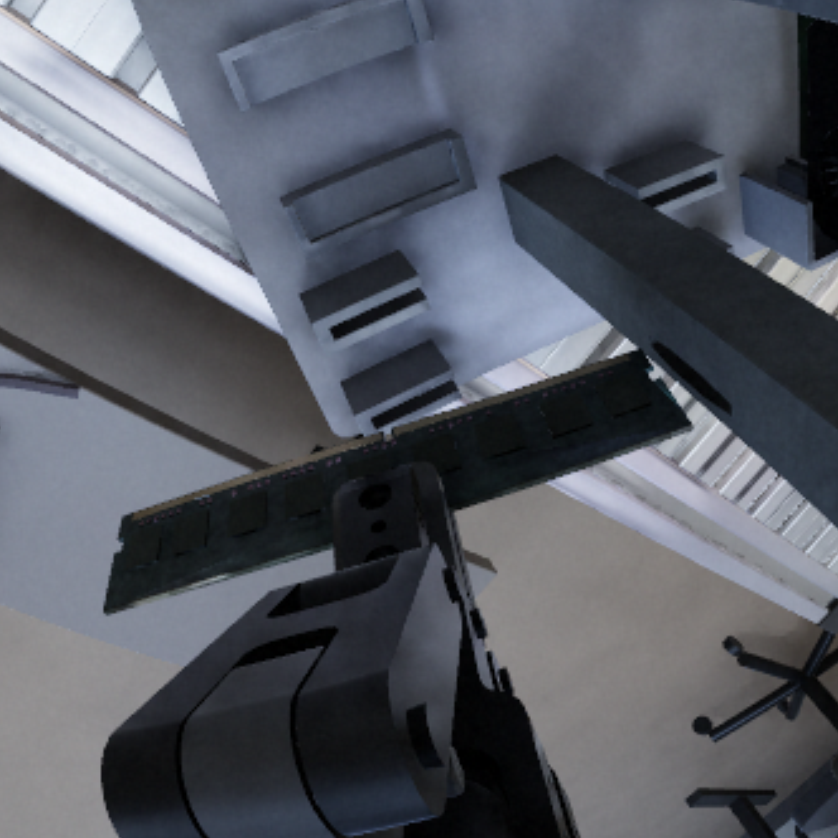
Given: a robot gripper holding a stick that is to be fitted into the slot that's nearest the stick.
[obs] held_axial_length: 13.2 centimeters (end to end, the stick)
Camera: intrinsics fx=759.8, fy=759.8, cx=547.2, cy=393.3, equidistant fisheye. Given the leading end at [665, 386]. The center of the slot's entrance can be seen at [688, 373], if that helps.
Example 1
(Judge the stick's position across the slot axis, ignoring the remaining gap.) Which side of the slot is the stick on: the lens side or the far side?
the lens side

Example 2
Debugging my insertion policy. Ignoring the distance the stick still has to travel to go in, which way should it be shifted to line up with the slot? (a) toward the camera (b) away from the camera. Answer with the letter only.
b

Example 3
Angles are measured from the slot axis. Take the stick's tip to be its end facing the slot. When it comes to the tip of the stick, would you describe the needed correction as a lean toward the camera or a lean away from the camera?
Away

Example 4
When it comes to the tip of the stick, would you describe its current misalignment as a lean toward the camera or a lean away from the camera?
Toward
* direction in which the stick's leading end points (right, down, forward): [0.95, -0.31, 0.09]
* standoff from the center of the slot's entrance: 7.7 mm
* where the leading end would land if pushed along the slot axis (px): [694, 371]
